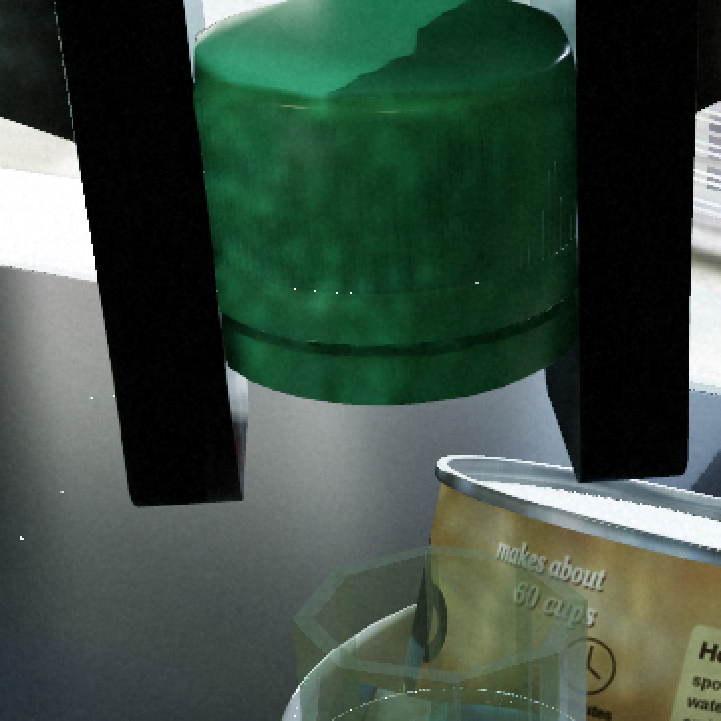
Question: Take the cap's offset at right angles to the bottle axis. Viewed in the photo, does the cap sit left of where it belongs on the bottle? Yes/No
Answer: Yes
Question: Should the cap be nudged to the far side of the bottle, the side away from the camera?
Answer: No
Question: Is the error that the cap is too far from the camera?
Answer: Yes
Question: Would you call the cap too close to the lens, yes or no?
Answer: No
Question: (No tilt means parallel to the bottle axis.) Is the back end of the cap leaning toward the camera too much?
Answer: Yes
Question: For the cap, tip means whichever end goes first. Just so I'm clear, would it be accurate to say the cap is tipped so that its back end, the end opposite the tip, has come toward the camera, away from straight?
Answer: Yes
